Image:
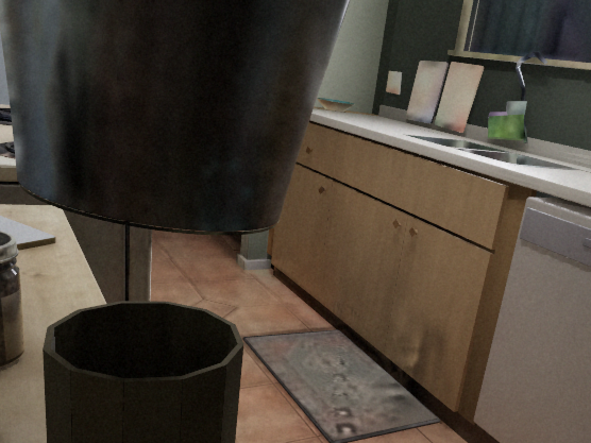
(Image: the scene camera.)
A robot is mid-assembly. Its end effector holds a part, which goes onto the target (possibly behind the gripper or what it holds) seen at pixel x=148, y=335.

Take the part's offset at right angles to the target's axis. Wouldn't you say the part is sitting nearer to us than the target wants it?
Yes

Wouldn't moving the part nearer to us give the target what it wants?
No

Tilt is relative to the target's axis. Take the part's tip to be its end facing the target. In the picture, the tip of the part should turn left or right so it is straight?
right

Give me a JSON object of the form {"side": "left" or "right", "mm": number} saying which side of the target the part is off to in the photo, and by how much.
{"side": "right", "mm": 1.1}

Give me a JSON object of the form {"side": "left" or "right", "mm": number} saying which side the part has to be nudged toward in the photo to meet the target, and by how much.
{"side": "left", "mm": 1.1}
